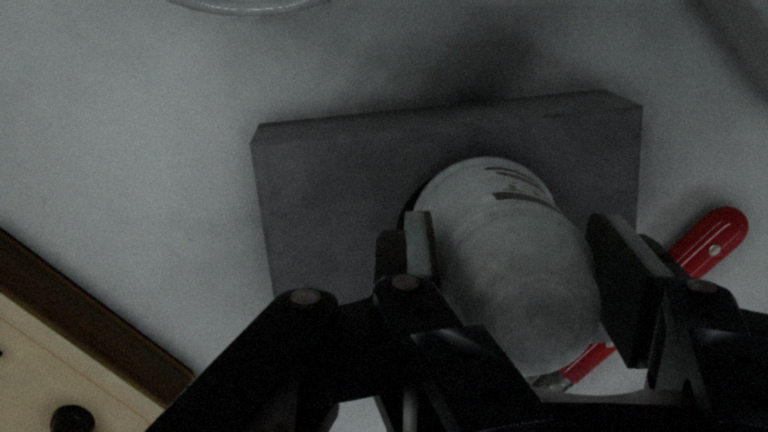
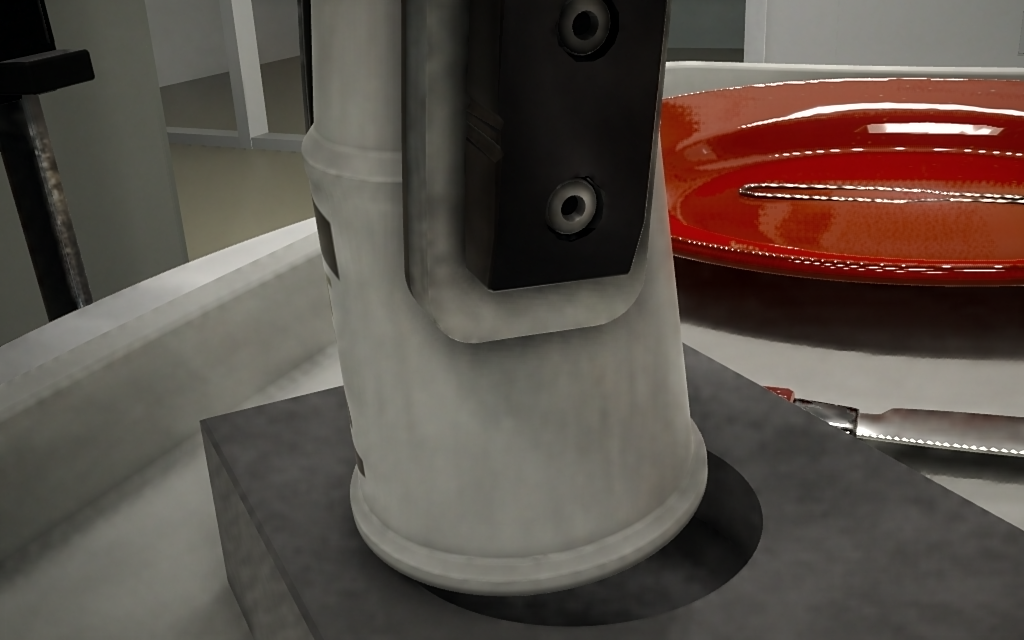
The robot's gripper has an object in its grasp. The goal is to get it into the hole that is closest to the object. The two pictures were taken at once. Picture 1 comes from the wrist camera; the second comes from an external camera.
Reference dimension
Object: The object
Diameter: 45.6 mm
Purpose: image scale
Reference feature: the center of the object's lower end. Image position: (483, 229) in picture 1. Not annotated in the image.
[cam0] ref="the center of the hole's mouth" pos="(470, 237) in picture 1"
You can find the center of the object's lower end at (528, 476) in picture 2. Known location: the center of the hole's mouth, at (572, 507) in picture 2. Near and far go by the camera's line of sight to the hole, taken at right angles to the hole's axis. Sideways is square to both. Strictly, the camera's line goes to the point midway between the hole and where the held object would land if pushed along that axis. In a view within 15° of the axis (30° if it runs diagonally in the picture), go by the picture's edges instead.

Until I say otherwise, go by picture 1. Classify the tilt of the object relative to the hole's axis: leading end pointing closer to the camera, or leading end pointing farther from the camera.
Farther
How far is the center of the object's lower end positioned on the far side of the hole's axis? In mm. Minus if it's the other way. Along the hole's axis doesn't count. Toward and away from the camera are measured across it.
-2.7
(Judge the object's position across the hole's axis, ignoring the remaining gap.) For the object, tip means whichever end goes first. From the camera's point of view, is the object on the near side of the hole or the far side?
The near side.
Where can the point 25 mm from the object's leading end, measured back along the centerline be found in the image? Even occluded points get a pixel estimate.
(497, 253)
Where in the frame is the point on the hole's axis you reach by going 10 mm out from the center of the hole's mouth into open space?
(477, 250)
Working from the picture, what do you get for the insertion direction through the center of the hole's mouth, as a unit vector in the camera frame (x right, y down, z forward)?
[-0.07, -0.35, 0.93]
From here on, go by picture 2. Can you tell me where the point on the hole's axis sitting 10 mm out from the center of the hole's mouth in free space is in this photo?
(569, 439)
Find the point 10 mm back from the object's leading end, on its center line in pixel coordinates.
(519, 410)
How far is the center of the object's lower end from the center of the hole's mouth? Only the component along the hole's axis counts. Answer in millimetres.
4.4 mm
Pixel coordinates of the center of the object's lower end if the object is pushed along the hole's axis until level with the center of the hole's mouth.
(529, 505)
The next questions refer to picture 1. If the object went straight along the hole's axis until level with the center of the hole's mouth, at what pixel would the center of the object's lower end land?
(480, 223)
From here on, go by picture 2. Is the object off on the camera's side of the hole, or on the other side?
the other side
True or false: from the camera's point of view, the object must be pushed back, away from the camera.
False
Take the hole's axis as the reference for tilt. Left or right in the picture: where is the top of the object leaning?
Left
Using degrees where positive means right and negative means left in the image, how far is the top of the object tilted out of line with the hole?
-4°
